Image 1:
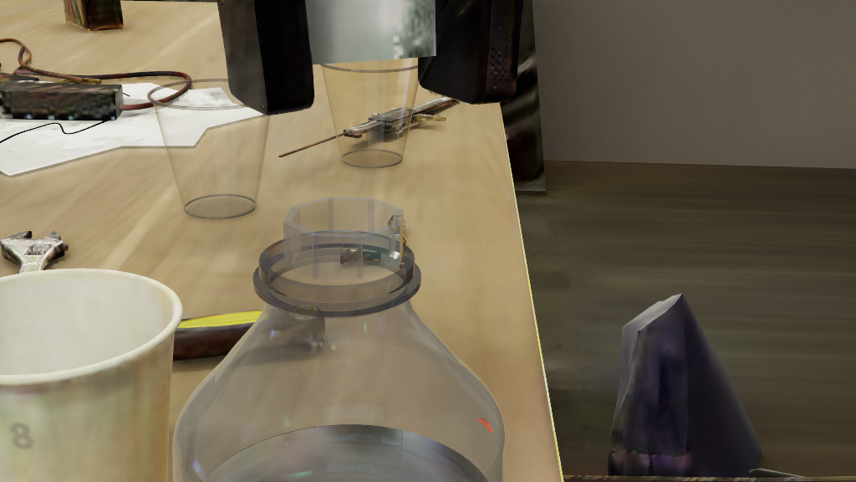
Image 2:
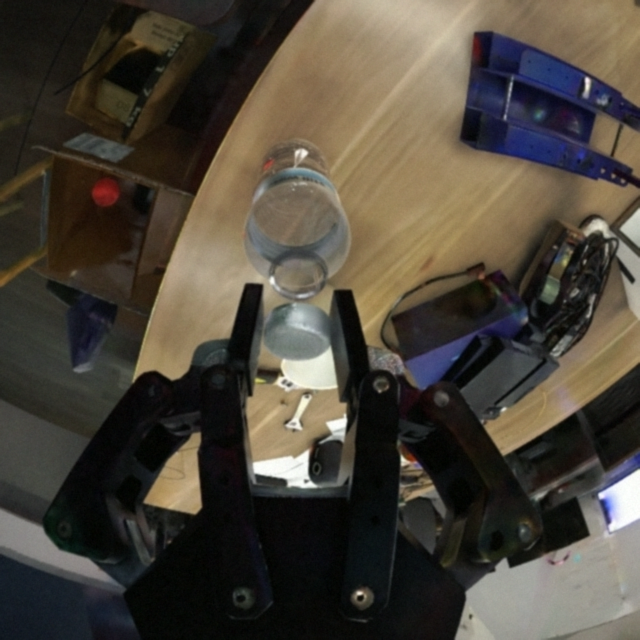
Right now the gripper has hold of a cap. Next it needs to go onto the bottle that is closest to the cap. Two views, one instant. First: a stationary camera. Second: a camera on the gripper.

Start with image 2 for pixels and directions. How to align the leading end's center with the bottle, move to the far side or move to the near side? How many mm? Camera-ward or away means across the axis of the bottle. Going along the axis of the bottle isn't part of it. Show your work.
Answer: Image 2: leading end at (297, 322), bottle at (297, 287)
Image 1: leading end at (355, 60), bottle at (344, 215)
Let g be the gap along the axis, d the offset away from image 2's camera, and s the offset to the right in image 2
s ≈ -0.4 mm
In image 2 it looks 14.0 mm out along the axis: 0.62 g + 0.78 d = 14.0
In image 1 it looks 24.8 mm out along the axis: 0.94 g + 0.31 d - 0.15 s = 24.8
Solving: g = 27.6 mm, d = -4.0 mm
Answer: 4.0 mm to the far side

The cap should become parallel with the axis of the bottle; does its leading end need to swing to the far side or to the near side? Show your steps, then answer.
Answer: If it were straight, the cap would be seen about 45° from end-on
It's seen about 56° from end-on
Its rear end leans 56 - 45 = 11° to the far side, so its leading end points to the near side
Answer: far side

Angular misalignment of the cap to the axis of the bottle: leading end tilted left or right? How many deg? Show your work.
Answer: Leading end at (297, 322)
10 mm back along its center line: (297, 344)
If it were straight, that would be at (297, 341)
The difference has a component of 0.5 px left
At about 2.65 px/mm, that's 0.5 / 2.65 = 0.2 mm
Its rear end leans asin(0.2 / 10) = 1° that way, so its leading end points right
Answer: 1° right
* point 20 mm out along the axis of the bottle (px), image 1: (342, 102)
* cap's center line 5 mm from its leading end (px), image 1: (352, 29)
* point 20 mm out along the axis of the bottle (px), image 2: (298, 316)
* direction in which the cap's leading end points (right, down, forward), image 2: [-0.04, -0.83, 0.56]
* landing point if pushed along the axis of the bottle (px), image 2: (296, 280)
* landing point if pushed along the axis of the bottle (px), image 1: (356, 223)

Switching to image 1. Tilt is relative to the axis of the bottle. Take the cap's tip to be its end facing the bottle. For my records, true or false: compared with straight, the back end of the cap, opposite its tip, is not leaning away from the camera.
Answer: False

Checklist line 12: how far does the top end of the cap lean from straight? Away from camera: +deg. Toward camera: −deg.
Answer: 11°
